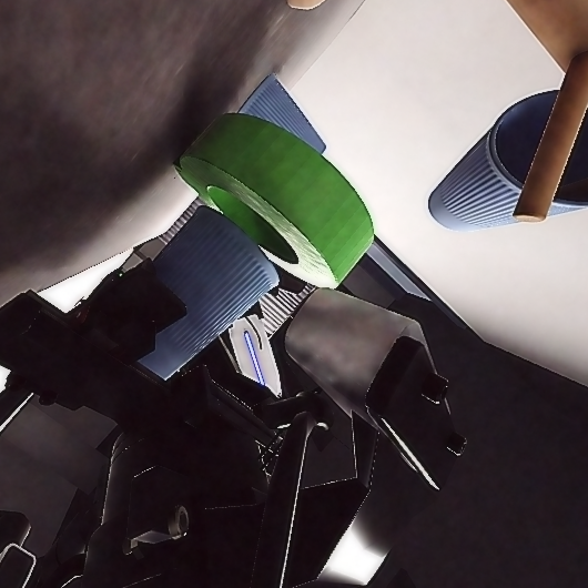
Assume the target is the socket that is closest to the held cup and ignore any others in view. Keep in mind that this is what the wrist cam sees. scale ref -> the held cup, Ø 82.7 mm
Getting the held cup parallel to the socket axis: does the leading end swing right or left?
left
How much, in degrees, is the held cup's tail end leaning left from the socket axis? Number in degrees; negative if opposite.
4
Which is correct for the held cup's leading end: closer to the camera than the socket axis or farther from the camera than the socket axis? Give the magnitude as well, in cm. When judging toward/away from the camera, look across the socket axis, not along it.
Hard to tell from this view: probably between 1.10 cm closer and 0.60 cm farther. A closer look or another angle would help.
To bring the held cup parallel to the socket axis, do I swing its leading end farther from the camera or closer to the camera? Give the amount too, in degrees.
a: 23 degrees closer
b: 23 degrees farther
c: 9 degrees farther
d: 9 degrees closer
d
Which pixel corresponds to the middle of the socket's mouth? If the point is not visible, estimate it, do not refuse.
[250, 226]
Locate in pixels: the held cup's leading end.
[236, 246]
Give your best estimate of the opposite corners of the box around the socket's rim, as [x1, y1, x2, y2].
[207, 186, 299, 264]
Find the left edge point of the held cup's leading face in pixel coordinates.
[197, 208]
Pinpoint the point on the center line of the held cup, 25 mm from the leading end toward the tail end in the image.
[213, 269]
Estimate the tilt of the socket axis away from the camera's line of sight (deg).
78
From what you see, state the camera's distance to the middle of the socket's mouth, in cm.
19.4 cm
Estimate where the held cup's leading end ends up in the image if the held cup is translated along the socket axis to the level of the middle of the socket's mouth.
[251, 227]
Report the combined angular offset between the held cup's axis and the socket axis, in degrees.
10
